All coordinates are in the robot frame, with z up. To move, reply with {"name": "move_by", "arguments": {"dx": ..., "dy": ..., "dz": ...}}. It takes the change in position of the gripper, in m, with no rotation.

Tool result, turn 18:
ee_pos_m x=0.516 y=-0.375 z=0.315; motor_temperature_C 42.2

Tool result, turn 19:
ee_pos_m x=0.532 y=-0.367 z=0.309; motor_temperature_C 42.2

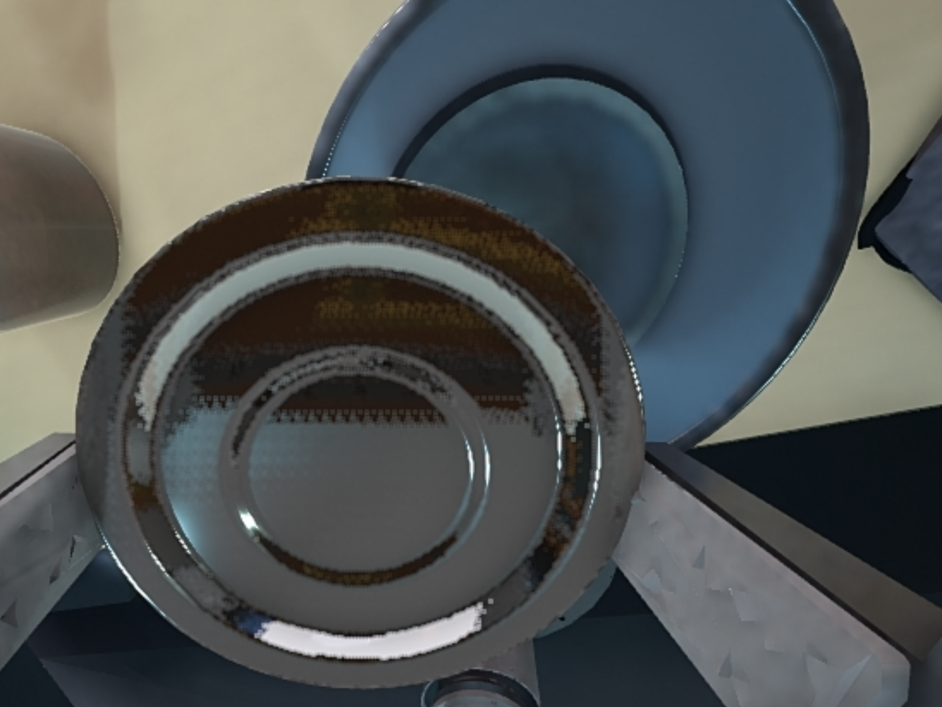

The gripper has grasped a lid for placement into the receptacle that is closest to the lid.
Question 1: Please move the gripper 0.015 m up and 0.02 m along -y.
{"name": "move_by", "arguments": {"dx": 0.000, "dy": -0.020, "dz": 0.015}}
